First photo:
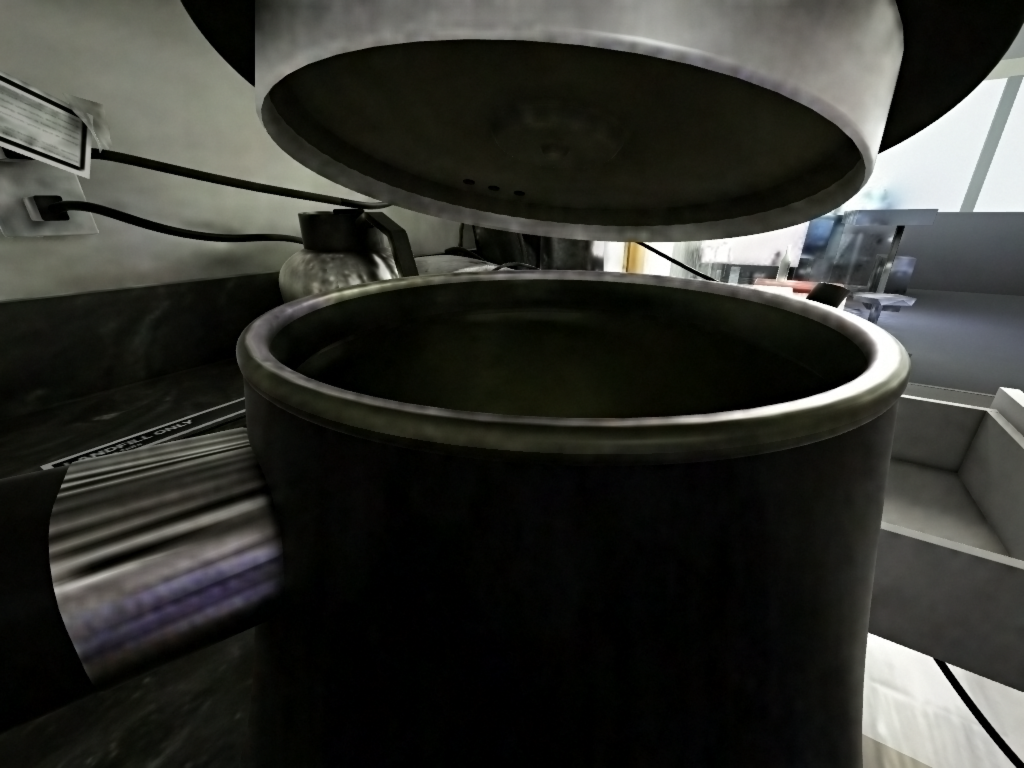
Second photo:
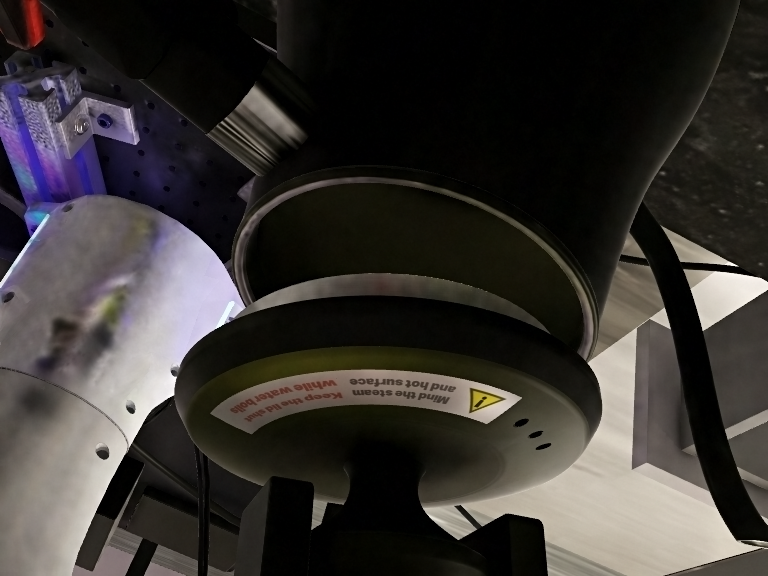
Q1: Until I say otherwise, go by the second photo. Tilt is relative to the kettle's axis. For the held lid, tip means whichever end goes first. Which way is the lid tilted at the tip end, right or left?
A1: Left
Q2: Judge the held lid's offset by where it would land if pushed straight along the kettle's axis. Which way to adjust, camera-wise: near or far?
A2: Far.
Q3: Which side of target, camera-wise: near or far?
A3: Near.
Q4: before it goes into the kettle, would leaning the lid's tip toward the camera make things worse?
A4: yes
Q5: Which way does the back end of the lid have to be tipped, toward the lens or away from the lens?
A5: Toward the lens
